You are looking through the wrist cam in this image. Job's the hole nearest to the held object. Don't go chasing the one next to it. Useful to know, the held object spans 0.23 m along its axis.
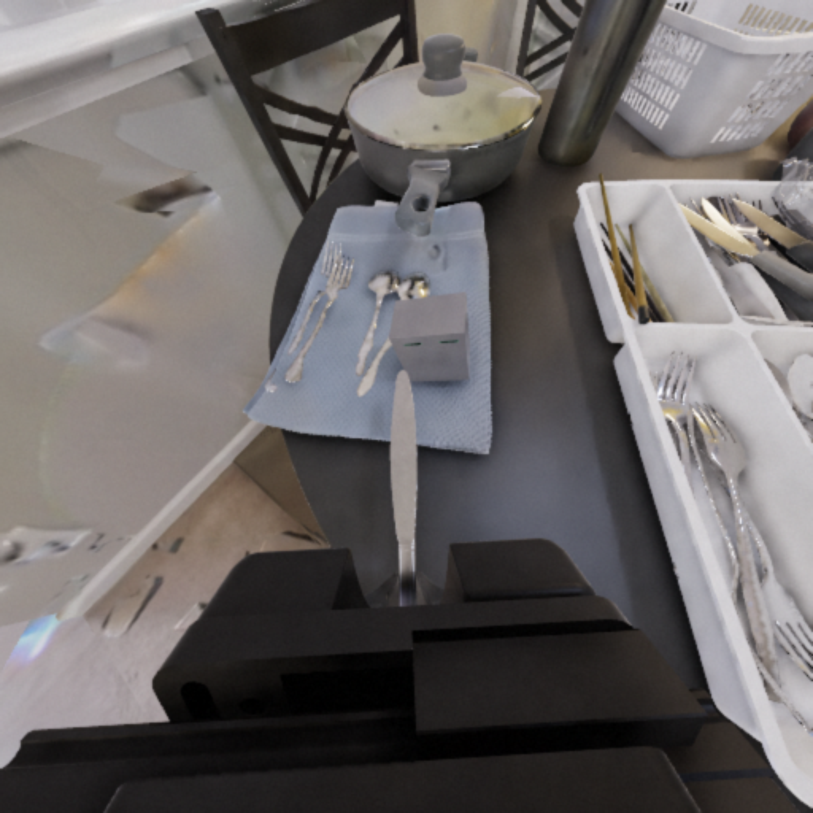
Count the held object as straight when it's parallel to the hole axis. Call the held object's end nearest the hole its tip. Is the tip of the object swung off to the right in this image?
No.
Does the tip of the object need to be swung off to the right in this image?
Yes.
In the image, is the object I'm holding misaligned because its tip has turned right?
No
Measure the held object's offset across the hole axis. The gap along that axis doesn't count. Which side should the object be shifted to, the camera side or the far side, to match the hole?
The camera side, 7.0 mm.
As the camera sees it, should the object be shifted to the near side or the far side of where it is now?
the near side
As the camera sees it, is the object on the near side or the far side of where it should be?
the far side
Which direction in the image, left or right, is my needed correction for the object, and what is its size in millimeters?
Right, 4.8 mm
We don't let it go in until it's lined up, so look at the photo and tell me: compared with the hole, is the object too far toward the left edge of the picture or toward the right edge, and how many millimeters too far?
Toward the left edge, 4.8 mm
